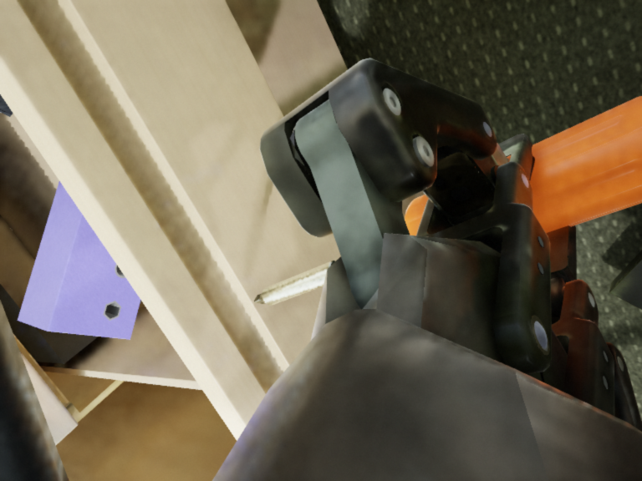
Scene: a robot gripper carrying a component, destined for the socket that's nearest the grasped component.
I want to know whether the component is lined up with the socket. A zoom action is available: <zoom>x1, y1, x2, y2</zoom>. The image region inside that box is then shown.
<zoom>70, 160, 340, 430</zoom>
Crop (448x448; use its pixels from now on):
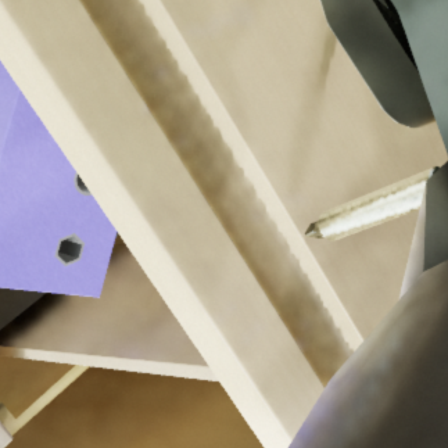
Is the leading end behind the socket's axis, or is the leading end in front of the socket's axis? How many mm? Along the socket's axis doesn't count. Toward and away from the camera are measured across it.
in front, 6.5 mm
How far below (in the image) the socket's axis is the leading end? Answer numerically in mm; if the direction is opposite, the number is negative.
4.9
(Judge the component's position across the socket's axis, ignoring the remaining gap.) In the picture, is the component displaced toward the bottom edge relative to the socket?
Yes
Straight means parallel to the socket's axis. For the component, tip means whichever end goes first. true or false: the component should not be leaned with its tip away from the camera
true
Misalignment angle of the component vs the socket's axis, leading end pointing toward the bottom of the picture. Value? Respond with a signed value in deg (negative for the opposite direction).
22
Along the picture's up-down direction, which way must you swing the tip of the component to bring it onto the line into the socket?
Upward
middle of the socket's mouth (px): (89, 178)
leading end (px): (305, 235)
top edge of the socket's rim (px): (92, 165)
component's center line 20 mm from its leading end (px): (348, 218)
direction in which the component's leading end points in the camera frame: [-0.72, 0.33, 0.61]
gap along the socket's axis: 126.7 mm
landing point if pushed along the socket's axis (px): (72, 188)
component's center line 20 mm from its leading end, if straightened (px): (355, 245)
